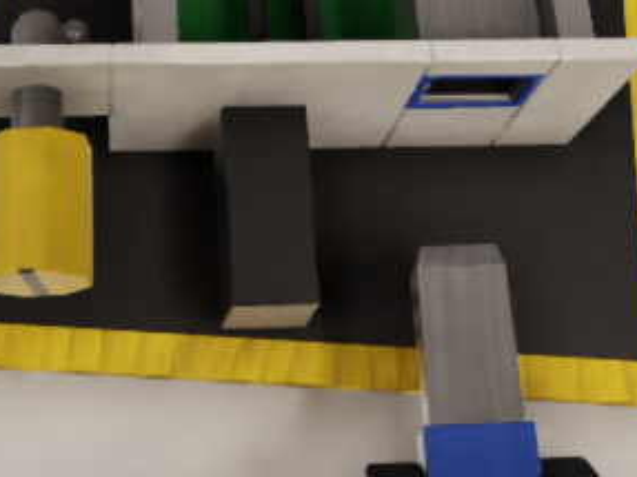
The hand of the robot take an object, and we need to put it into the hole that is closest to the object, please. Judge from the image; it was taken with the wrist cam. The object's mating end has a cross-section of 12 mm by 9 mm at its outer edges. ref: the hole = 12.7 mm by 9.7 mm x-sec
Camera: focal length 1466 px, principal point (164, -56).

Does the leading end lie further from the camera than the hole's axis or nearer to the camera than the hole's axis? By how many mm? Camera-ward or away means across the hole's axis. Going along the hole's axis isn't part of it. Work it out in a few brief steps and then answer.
Leading end at (454, 250), hole at (473, 92)
Gap along the axis ≈ 21.4 mm
Pushed straight in, it lands at (437, 101)
Its miss has a component of 5.2 px further from the camera
Scale that way ≈ 2.28 px/mm
Offset = 5.2 / 2.28 = 2.3 mm
Answer: further, 2.3 mm
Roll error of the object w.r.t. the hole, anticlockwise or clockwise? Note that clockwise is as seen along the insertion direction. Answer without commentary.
anticlockwise
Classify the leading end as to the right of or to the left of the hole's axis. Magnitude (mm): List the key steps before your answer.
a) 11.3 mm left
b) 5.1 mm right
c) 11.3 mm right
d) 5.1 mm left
Leading end at (454, 250), hole at (473, 92)
Gap along the axis ≈ 21.4 mm
Pushed straight in, it lands at (437, 101)
Its miss has a component of 37.0 px to the left
Scale that way ≈ 7.23 px/mm
Offset = 37.0 / 7.23 = 5.1 mm
Answer: d
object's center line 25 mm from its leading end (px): (475, 444)
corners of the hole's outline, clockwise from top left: (433, 80), (531, 79), (511, 104), (418, 105)
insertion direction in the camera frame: [-0.03, -0.90, 0.43]
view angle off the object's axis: 78 degrees
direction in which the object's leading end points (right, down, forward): [-0.02, -0.91, 0.42]
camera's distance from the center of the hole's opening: 21.0 cm
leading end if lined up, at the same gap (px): (492, 244)
